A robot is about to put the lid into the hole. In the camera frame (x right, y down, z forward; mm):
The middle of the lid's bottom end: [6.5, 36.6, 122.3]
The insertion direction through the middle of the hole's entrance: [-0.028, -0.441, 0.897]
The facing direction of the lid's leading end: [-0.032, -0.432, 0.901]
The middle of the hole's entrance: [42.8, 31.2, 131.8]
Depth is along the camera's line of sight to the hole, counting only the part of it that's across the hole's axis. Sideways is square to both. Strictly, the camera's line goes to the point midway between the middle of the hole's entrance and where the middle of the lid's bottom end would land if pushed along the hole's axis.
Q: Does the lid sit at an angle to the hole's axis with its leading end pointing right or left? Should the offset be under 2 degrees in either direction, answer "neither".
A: neither
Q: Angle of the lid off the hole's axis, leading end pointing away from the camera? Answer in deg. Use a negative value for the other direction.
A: 1
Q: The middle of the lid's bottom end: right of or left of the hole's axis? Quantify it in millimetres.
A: Left, 35.0 mm
